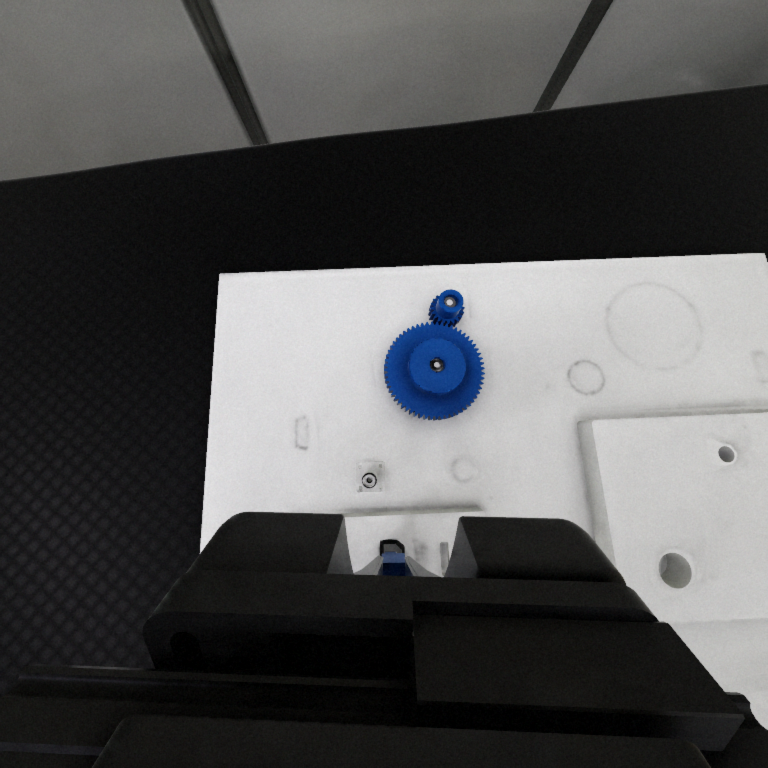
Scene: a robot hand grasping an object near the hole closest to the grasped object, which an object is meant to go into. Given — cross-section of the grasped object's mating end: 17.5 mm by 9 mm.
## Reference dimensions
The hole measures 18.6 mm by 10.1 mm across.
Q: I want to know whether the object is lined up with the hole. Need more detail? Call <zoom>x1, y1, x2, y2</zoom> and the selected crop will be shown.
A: <zoom>340, 520, 440, 620</zoom>
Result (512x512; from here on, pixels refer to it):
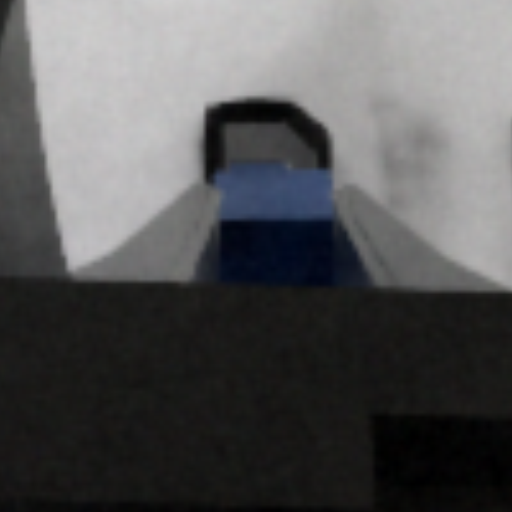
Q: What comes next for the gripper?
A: Swing the object's back end 5 deg away from the camera, pivoting on its leading end. Move the object 2 mm towards the camera. Then slide it straight in.
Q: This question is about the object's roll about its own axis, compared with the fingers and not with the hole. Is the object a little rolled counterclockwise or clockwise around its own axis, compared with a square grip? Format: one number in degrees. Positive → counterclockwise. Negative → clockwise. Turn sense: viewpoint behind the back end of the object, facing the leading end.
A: +2
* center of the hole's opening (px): (272, 215)
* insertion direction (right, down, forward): [0.00, 0.18, 0.98]
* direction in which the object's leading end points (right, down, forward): [0.02, 0.27, 0.96]
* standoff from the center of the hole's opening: 4 mm
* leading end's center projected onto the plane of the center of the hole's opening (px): (273, 235)
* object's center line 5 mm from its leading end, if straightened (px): (275, 275)
